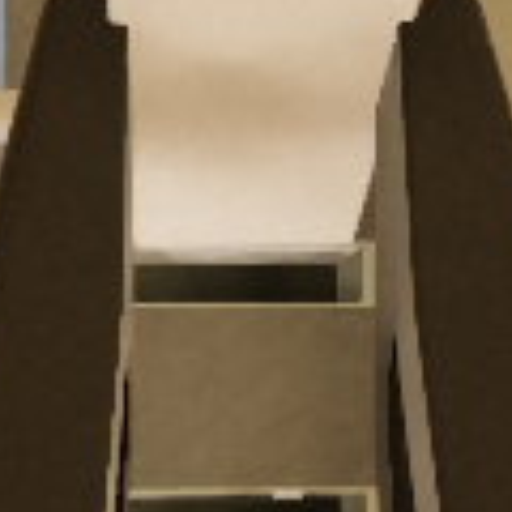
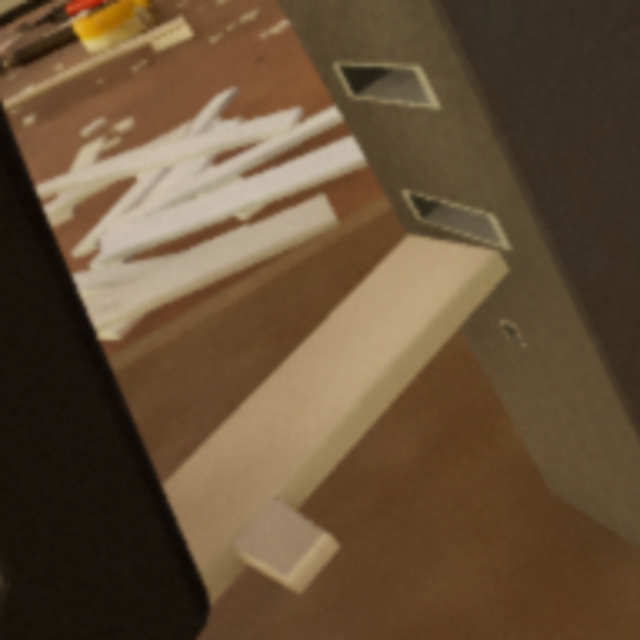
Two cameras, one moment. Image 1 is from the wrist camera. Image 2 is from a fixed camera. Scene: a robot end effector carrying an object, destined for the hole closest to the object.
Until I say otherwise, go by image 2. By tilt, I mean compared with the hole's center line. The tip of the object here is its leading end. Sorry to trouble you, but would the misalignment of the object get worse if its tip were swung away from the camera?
Yes

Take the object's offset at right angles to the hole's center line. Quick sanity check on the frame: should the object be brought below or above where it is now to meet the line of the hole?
Above

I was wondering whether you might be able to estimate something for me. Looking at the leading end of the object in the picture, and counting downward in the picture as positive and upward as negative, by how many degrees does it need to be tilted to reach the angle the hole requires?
+7°

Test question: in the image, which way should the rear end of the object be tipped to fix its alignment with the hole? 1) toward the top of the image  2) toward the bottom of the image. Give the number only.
1

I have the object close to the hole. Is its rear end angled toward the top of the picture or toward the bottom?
Bottom

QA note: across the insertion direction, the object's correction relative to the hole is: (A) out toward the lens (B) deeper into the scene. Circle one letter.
A
